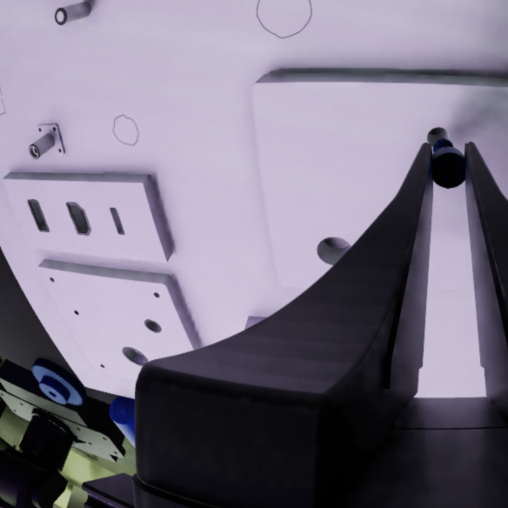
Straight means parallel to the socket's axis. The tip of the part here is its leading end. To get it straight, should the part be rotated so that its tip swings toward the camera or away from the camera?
Toward the camera

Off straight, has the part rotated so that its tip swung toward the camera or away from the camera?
Away from the camera

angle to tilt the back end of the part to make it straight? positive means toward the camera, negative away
-10°

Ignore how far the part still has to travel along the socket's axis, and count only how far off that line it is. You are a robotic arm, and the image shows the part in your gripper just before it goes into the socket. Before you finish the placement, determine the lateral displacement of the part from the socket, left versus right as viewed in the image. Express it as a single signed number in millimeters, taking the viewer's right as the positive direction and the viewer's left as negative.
+1 mm

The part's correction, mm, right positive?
-1 mm

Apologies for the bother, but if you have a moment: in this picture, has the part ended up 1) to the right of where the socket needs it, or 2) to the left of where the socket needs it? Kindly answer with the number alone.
1
